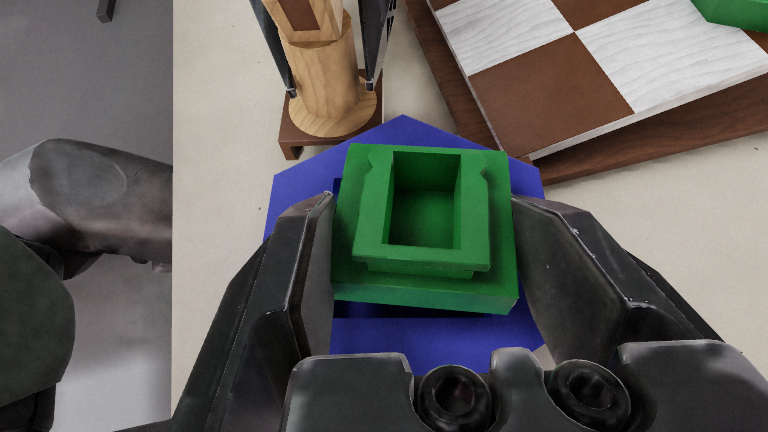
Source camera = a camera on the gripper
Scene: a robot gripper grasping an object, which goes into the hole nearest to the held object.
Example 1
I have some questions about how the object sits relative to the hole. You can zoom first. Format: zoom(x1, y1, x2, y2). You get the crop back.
zoom(200, 40, 590, 430)
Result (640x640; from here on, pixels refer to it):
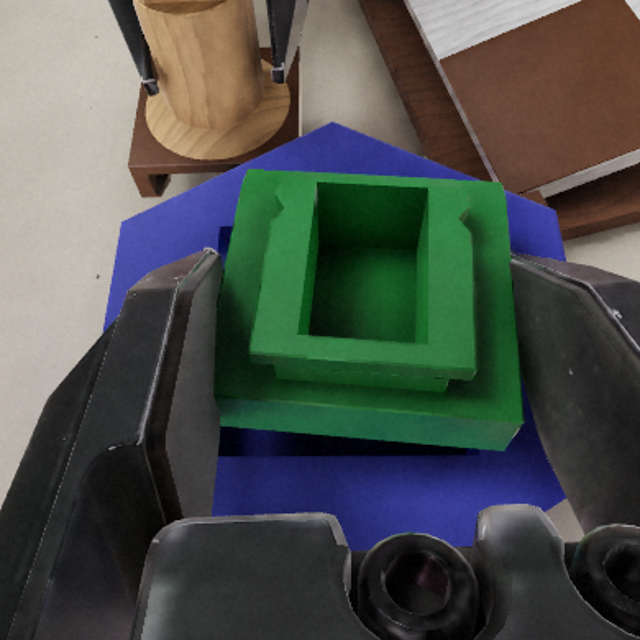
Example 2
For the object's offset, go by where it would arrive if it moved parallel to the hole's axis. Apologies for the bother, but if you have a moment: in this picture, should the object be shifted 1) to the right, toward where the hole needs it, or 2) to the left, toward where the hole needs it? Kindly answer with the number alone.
2
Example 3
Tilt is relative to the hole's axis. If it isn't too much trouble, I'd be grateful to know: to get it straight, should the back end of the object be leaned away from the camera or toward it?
Toward
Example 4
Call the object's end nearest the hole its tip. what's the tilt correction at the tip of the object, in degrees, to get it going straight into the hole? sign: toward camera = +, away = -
-4°
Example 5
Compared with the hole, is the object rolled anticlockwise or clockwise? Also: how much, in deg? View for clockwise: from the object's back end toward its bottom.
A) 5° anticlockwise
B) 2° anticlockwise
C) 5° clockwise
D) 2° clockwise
C
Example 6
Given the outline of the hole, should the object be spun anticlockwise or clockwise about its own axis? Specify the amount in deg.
5° anticlockwise
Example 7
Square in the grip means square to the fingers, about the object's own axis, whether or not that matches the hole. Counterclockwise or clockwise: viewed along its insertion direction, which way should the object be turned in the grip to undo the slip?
It should be turned counterclockwise in the grip.
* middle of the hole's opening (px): (336, 328)
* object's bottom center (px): (363, 312)
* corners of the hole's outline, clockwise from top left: (219, 226), (451, 220), (480, 455), (200, 456)
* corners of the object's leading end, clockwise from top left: (253, 204), (490, 217), (505, 452), (210, 425)
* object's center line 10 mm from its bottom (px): (365, 280)
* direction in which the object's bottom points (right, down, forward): [0.04, 0.54, 0.84]
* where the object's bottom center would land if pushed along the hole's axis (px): (362, 328)
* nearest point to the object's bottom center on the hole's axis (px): (335, 313)
